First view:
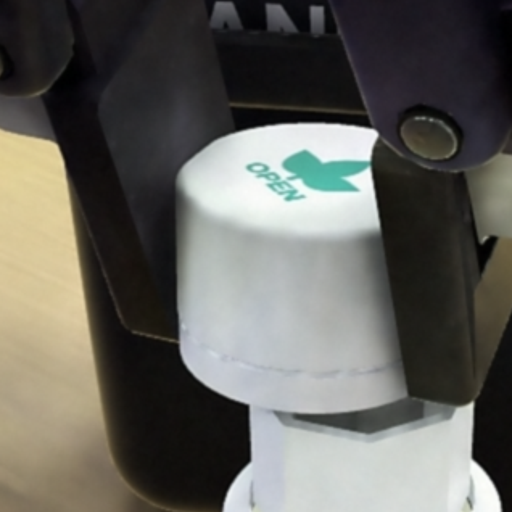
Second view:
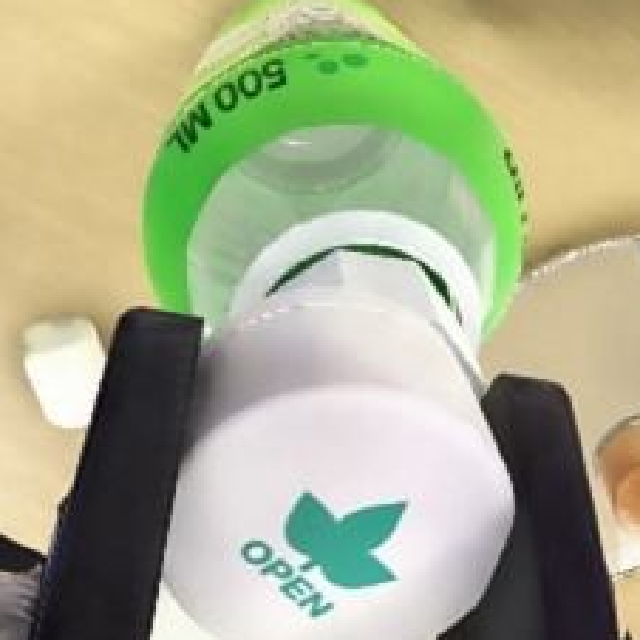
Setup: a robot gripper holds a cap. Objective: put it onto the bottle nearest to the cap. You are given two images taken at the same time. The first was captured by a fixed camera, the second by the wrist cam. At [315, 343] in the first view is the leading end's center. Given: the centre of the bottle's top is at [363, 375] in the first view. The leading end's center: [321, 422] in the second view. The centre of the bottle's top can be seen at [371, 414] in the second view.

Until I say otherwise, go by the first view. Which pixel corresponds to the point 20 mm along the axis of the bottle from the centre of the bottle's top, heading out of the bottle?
[363, 214]
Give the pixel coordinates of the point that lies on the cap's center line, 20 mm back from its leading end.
[318, 177]
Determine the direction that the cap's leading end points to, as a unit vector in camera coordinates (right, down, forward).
[-0.04, 0.91, 0.42]
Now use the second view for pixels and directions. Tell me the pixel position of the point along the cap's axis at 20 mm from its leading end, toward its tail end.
[336, 541]
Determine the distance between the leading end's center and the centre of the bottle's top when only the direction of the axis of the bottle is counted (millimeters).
2.9 mm
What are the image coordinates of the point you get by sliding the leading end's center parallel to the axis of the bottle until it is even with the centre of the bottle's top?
[320, 407]
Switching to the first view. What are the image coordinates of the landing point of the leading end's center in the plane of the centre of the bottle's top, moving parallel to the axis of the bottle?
[316, 365]
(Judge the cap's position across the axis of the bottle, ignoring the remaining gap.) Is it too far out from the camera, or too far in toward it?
Too far out from the camera, 1.9 mm.
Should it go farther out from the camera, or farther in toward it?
Farther in toward the camera, 1.9 mm.
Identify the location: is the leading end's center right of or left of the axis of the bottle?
left
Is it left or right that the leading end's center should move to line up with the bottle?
right
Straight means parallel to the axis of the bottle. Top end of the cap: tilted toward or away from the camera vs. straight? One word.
away
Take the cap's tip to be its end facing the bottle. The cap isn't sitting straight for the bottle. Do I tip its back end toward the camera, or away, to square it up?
Toward
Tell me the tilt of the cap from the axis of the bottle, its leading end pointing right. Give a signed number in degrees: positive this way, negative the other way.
-1.6
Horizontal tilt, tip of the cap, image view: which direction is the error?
Left
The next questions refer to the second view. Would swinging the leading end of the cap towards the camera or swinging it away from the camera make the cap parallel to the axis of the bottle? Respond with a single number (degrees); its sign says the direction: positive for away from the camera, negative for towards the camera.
-3.2
